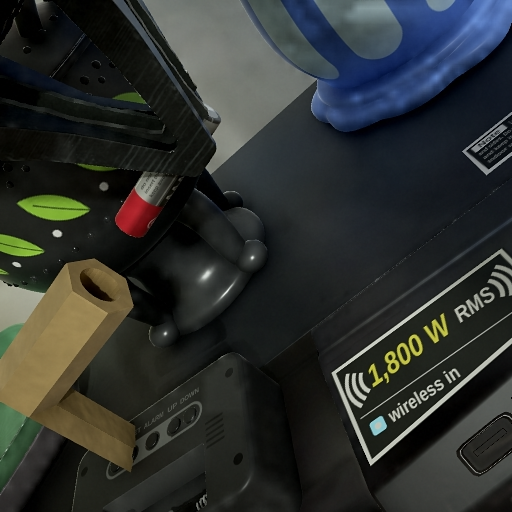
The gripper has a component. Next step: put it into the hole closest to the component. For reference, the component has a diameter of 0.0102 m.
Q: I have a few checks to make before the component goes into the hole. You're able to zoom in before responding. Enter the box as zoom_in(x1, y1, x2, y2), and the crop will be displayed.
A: zoom_in(0, 130, 220, 350)
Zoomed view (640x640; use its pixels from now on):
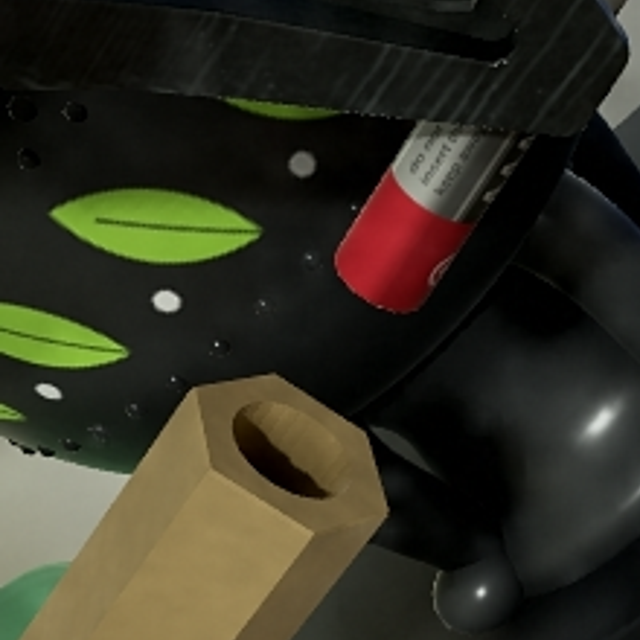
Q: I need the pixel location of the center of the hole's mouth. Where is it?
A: (293, 449)
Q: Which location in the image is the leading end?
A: (371, 290)
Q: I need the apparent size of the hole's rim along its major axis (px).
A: 134 px
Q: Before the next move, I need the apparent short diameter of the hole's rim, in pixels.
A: 76 px
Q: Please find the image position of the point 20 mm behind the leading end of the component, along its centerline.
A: (468, 142)
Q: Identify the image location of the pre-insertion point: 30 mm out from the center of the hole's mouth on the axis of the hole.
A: (447, 240)
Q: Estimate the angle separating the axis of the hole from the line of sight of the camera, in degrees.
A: 55°
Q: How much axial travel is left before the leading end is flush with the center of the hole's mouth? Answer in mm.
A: 16.3 mm
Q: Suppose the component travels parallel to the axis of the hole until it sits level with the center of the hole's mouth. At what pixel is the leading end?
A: (293, 398)
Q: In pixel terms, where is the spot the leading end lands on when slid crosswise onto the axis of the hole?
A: (374, 339)
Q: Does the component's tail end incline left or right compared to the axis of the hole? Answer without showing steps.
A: left
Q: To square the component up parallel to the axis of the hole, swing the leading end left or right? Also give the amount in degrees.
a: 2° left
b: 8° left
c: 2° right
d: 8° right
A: a
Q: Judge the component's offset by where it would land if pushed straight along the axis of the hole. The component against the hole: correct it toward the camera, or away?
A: toward the camera
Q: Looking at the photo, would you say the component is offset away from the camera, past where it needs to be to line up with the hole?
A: Yes
